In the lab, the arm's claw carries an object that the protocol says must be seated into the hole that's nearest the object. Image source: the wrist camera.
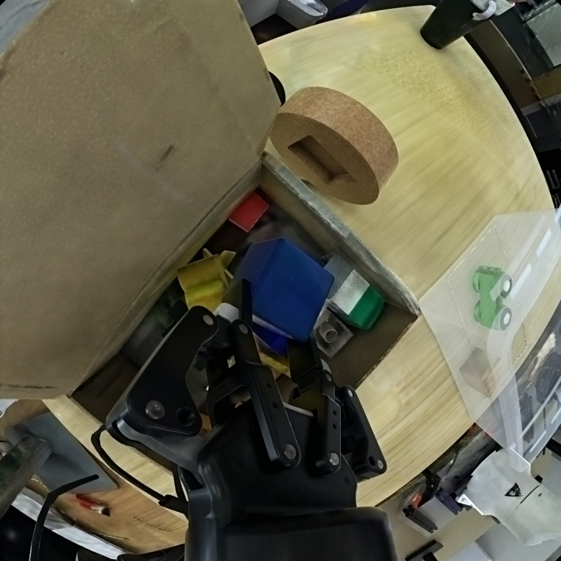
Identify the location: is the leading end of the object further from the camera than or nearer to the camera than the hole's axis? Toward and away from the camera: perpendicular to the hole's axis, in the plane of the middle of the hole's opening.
nearer
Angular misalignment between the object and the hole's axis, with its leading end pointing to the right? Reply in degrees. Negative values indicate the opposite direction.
-8
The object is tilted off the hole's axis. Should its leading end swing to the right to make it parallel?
yes
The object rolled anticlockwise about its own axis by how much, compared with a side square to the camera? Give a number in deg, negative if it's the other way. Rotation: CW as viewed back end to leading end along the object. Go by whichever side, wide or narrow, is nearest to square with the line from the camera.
-28
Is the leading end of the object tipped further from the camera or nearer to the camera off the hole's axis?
further
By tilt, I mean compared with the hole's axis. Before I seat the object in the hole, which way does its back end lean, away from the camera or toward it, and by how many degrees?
Toward the camera, by 15 degrees.
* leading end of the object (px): (292, 259)
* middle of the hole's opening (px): (319, 162)
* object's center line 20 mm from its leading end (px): (279, 284)
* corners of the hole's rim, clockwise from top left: (286, 147), (310, 134), (357, 182), (327, 185)
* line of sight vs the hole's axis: 66°
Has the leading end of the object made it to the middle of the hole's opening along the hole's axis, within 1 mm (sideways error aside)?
no
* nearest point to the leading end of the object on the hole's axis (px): (261, 238)
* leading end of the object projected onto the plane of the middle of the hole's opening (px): (351, 177)
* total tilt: 17°
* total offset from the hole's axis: 29.4 mm
